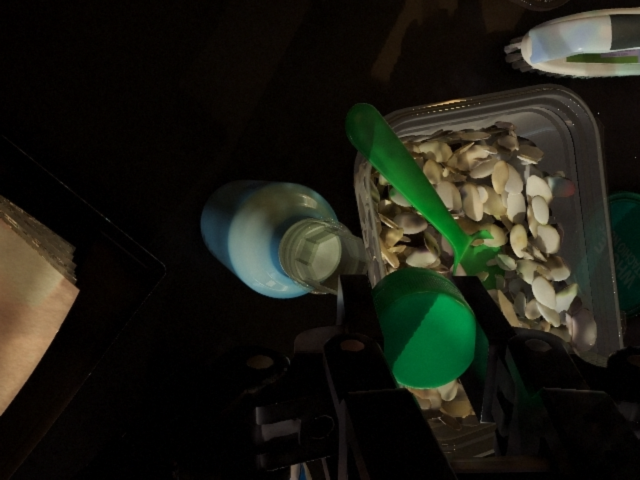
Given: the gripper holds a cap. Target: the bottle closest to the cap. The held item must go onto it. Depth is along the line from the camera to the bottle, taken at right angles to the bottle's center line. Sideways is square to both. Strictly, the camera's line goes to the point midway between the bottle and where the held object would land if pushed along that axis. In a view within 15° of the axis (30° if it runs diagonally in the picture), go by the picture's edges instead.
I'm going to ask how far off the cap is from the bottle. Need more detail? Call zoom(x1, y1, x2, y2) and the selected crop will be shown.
zoom(240, 190, 490, 440)
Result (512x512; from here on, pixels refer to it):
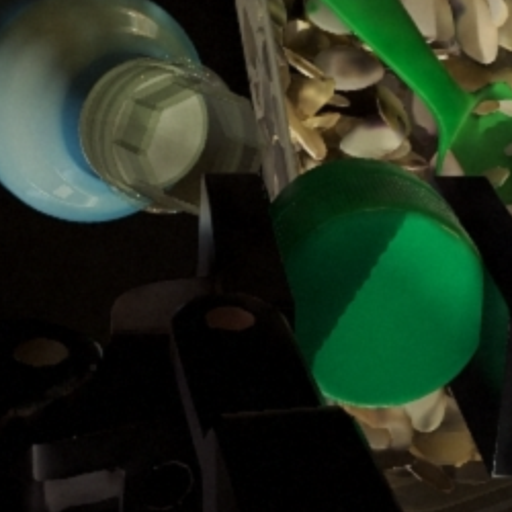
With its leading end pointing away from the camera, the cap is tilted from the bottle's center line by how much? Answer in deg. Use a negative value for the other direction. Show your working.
Leading end at (353, 252)
10 mm back along its center line: (368, 282)
If it were straight, that would be at (390, 270)
The difference has a component of 13.5 px closer to the camera
At about 7.46 px/mm, that's 13.5 / 7.46 = 1.8 mm
Its tail end leans asin(1.8 / 10) = 10° that way, so its leading end points farther from the camera
=> 10
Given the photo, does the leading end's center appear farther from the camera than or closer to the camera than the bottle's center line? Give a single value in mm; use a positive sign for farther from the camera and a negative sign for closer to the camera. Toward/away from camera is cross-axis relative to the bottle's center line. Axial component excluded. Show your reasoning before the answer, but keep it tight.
Leading end at (353, 252), bottle at (203, 150)
Gap along the axis ≈ 38.3 mm
Pushed straight on, it lands at (243, 199)
Its miss has a component of 56.7 px farther from the camera
Scale that way ≈ 6.07 px/mm
Offset = 56.7 / 6.07 = 9.3 mm
=> 9.3
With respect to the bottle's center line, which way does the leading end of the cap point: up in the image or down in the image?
up
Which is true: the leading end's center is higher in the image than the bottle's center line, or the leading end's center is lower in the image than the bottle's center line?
lower
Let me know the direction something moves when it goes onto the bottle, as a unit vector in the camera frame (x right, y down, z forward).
[-0.30, -0.10, 0.95]
